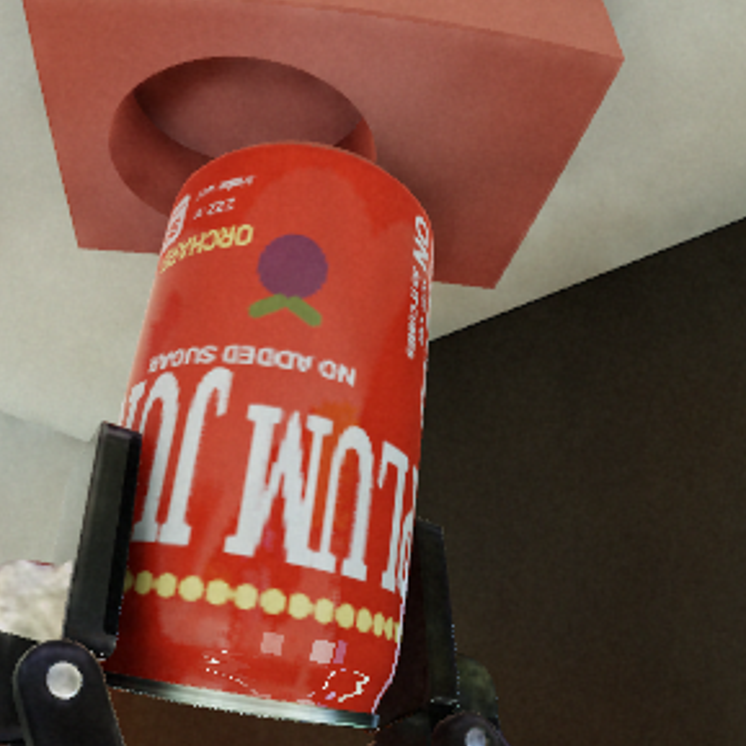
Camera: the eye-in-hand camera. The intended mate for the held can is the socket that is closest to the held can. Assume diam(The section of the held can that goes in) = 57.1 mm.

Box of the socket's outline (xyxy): [109, 56, 374, 235]
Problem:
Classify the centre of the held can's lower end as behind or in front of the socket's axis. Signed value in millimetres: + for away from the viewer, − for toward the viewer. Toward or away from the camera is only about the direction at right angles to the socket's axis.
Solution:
8.6
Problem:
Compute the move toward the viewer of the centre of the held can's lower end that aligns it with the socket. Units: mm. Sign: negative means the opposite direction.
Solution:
8.6
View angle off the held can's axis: 53°
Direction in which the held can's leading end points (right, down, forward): [0.15, -0.91, 0.39]
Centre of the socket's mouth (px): (240, 157)
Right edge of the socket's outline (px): (374, 170)
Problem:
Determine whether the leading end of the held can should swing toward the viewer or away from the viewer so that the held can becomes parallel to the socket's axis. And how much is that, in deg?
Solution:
1° away
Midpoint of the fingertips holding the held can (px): (263, 483)
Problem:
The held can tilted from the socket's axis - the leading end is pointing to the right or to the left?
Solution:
Right
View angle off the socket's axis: 48°
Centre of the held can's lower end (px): (305, 212)
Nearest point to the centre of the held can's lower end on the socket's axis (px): (237, 182)
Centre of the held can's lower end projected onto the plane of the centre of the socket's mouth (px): (306, 188)
